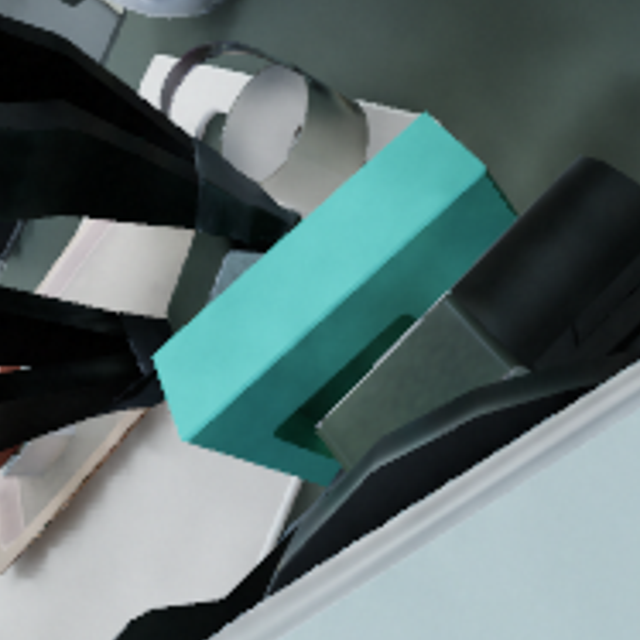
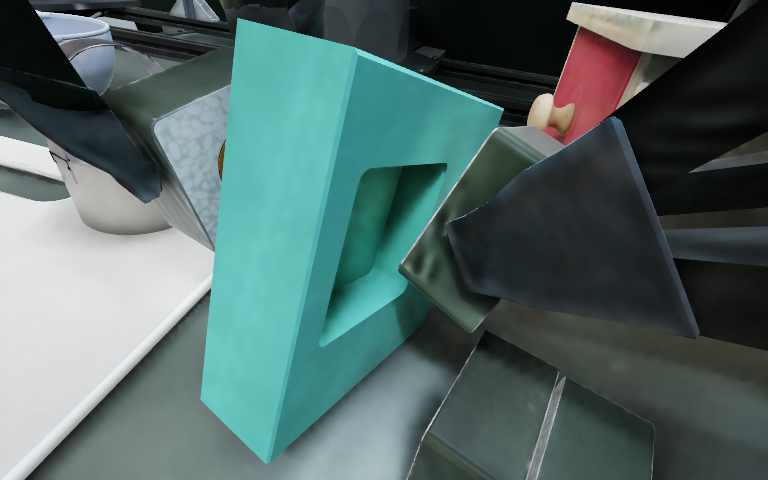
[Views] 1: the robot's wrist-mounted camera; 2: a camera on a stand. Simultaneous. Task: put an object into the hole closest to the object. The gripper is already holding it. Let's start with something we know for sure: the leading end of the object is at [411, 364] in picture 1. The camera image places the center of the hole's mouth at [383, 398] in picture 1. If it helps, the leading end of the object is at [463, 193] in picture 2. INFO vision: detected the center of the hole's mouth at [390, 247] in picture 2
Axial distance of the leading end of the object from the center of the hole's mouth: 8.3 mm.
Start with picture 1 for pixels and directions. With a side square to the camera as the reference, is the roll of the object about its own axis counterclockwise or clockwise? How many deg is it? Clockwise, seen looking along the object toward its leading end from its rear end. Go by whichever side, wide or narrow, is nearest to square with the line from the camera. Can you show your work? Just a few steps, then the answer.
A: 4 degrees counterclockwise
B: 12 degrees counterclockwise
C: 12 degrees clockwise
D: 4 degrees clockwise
Across its leading end, its midline runs from [351, 427] to [471, 302]
Square to the camera, that would run from [344, 425] to [474, 307]
So it's rolled about 12° counterclockwise
=> B
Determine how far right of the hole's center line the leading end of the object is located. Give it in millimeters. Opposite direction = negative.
9.3
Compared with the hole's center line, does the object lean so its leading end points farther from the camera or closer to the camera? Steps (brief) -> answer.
Leading end at [411, 364]
10 mm back along its center line: [441, 399]
If it were straight, that would be at [435, 399]
The difference has a component of 5.5 px farther from the camera
At about 2.42 px/mm, that's 5.5 / 2.42 = 2.3 mm
Its rear end leans asin(2.3 / 10) = 13° that way, so its leading end points closer to the camera
=> Closer
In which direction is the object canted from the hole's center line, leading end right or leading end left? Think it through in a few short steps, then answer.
Leading end at [411, 364]
10 mm back along its center line: [441, 399]
If it were straight, that would be at [435, 399]
The difference has a component of 5.3 px right
At about 4.94 px/mm, that's 5.3 / 4.94 = 1.1 mm
Its rear end leans asin(1.1 / 10) = 6° that way, so its leading end points left
=> Left
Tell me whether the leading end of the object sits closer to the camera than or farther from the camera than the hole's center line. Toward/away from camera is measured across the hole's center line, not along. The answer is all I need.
Closer
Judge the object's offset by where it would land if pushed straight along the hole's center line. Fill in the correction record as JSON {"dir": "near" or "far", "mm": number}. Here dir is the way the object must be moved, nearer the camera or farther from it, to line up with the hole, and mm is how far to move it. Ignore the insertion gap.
{"dir": "far", "mm": 18.1}
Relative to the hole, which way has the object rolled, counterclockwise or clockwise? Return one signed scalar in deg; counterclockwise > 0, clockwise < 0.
3
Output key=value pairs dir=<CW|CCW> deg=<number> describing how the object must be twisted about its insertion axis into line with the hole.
dir=CW deg=3
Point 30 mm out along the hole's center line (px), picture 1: [449, 503]
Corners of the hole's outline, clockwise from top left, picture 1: [268, 435], [405, 310], [477, 369], [365, 471]
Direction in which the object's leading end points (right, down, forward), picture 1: [-0.65, -0.62, 0.43]
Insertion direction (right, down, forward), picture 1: [-0.53, -0.56, 0.64]
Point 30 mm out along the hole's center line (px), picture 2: [511, 309]
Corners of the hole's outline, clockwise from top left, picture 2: [362, 167], [449, 162], [405, 291], [316, 351]
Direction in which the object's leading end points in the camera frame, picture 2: [-0.75, -0.61, 0.26]
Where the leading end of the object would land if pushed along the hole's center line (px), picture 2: [433, 181]
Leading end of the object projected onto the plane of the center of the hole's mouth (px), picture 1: [393, 338]
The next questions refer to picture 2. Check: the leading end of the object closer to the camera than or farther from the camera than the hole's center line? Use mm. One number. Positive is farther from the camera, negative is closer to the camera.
7.7
